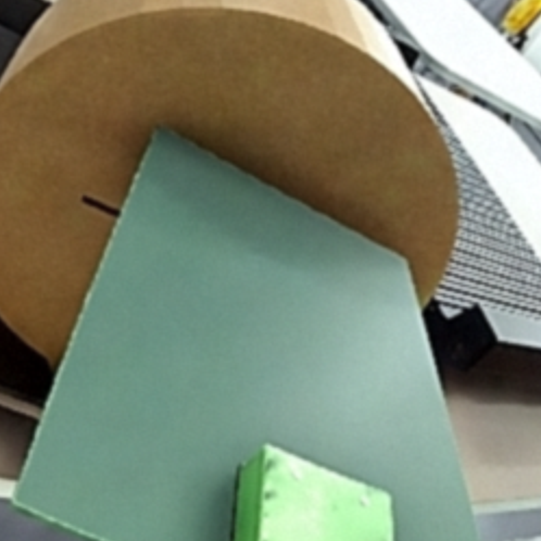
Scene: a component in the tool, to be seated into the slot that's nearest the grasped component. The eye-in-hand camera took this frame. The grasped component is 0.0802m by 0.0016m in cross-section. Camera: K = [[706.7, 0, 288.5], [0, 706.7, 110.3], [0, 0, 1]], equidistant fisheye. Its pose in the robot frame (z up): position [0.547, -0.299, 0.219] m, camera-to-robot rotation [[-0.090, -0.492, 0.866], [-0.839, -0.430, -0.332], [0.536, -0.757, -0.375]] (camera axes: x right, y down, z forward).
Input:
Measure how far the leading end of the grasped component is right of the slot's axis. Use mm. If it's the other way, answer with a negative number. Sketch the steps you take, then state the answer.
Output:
Leading end at [286, 198], slot at [207, 252]
Gap along the axis ≈ 5.9 mm
Pushed straight in, it lands at [284, 185]
Its miss has a component of 81.8 px right
Scale that way ≈ 3.47 px/mm
Offset = 81.8 / 3.47 = 23.6 mm
Answer: 23.6
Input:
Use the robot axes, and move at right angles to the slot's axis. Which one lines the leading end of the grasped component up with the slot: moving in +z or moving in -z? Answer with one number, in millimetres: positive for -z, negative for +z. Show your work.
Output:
Move right ≈ -23.5 mm, along [0.00, -0.84, 0.55]
Move away from the camera ≈ 22.9 mm, along [0.00, -0.55, -0.84]
z: -23.5 × 0.55 + 22.9 × -0.84 = -32.2 mm
Answer: 32.2
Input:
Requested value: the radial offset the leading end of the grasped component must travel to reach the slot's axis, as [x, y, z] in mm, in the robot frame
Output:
[0.0, 7.1, -32.0]
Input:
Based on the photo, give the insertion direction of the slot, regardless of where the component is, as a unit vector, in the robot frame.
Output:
[1.00, 0.00, 0.00]
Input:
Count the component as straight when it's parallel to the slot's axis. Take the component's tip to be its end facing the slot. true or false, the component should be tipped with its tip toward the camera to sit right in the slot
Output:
true
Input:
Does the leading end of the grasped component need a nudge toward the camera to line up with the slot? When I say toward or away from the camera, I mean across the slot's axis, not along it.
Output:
no
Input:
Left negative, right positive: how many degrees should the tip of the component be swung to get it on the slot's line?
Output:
-4°
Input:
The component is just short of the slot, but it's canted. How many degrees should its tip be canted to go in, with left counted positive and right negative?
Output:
+4°
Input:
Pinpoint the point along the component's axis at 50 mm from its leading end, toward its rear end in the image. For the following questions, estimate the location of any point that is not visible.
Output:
[288, 309]
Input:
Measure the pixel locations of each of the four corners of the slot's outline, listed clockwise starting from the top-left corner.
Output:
[83, 194], [322, 294], [317, 299], [80, 201]
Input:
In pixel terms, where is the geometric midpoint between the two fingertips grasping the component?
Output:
[296, 495]
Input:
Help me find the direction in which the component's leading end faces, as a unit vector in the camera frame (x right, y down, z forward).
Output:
[-0.01, -0.36, 0.93]
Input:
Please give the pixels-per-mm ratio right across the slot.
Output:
3.4
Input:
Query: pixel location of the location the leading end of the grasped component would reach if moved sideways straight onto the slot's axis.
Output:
[207, 265]
